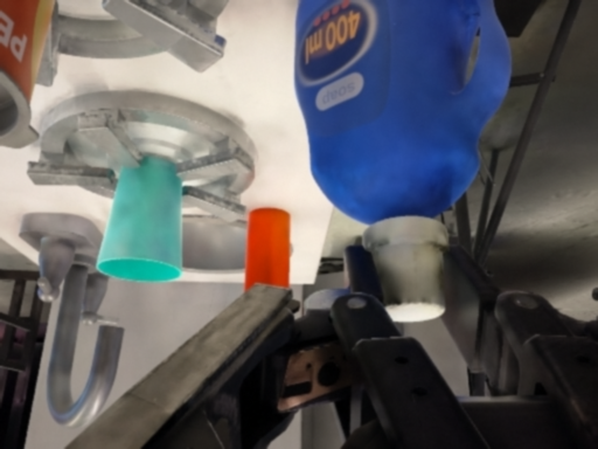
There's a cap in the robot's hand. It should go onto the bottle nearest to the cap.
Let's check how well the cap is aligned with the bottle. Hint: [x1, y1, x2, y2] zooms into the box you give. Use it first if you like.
[310, 200, 470, 360]
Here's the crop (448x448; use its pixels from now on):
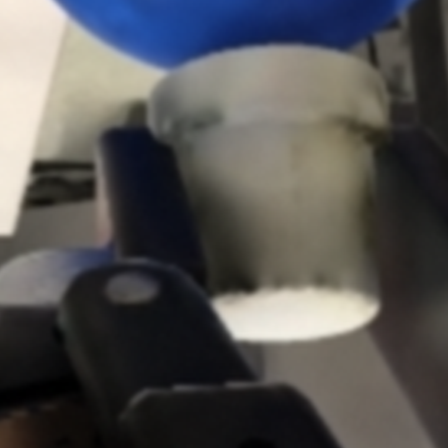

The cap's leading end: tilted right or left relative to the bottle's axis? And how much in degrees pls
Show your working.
Leading end at (264, 95)
20 mm back along its center line: (279, 271)
If it were straight, that would be at (276, 275)
The difference has a component of 3.2 px right
At about 9.85 px/mm, that's 3.2 / 9.85 = 0.3 mm
Its tail end leans asin(0.3 / 20) = 1° that way, so its leading end points left
=> 1° left

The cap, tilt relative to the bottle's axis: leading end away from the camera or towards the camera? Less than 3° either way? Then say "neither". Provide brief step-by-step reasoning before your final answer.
If it were straight, the cap would be seen about 70° from end-on
It's seen about 66° from end-on
Its tail end leans 70 - 66 = 4° towards the camera, so its leading end points away from the camera
=> Away

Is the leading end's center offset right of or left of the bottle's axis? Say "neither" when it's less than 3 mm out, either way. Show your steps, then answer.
Leading end at (264, 95), bottle at (259, 63)
Gap along the axis ≈ 4.5 mm
Pushed straight on, it lands at (262, 56)
Its miss has a component of 3.5 px right
Scale that way ≈ 9.21 px/mm
Offset = 3.5 / 9.21 = 0.4 mm
=> neither

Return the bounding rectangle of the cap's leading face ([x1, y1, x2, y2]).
[147, 42, 384, 140]

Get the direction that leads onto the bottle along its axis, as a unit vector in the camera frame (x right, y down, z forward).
[0.01, -0.93, 0.37]
